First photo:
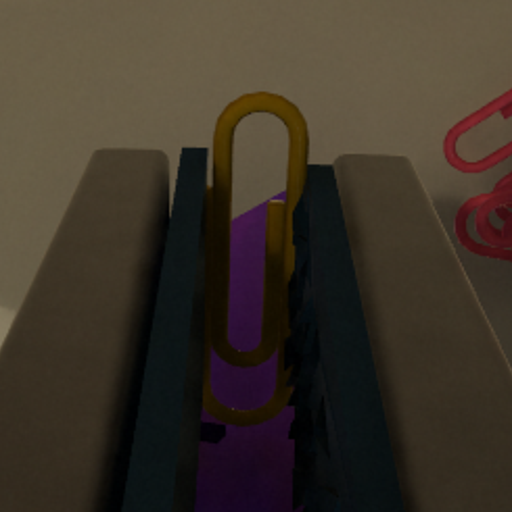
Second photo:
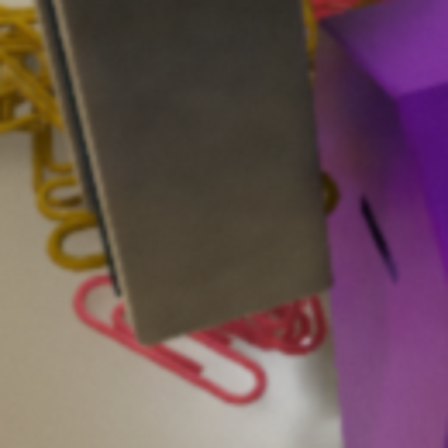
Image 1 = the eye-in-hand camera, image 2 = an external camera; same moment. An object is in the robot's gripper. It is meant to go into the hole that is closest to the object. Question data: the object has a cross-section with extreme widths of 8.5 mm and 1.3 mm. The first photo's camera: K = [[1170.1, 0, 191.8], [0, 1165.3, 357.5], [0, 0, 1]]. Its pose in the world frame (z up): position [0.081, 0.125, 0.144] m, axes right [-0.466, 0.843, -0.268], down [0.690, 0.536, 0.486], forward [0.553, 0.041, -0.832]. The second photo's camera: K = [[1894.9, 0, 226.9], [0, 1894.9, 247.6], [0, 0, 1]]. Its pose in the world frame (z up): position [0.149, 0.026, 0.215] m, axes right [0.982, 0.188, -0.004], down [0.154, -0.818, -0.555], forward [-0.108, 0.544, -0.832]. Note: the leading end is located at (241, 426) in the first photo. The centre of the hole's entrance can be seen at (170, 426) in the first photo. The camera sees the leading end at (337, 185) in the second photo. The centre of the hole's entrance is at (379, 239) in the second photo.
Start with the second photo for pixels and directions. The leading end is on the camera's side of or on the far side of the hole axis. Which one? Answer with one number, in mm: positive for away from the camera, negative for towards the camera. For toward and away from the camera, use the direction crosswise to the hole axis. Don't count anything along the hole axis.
2.7
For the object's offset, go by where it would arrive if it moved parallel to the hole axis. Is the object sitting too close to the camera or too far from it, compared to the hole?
Too far
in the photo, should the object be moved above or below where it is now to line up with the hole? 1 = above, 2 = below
2
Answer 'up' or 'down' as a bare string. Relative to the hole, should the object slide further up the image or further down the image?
down
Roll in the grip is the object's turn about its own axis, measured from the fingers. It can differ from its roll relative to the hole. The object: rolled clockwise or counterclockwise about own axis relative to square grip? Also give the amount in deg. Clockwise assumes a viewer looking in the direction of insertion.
clockwise, 1.8°
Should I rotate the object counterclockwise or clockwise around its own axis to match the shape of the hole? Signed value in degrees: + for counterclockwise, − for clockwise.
-11.4
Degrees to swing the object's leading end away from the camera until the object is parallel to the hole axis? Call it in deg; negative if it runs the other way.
-0.3
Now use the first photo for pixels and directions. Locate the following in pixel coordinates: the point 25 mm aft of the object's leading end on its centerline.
(251, 149)
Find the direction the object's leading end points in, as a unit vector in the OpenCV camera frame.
[-0.01, 0.85, 0.52]
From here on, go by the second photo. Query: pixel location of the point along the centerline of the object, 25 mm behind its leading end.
(93, 246)
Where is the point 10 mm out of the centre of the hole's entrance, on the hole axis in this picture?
(282, 266)
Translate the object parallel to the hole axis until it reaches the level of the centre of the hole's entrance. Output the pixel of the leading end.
(355, 180)
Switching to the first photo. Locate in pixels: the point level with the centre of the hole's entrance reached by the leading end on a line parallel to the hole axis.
(241, 444)
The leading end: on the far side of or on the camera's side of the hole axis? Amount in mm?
camera's side, 2.8 mm
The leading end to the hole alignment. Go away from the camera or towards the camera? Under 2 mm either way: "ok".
away
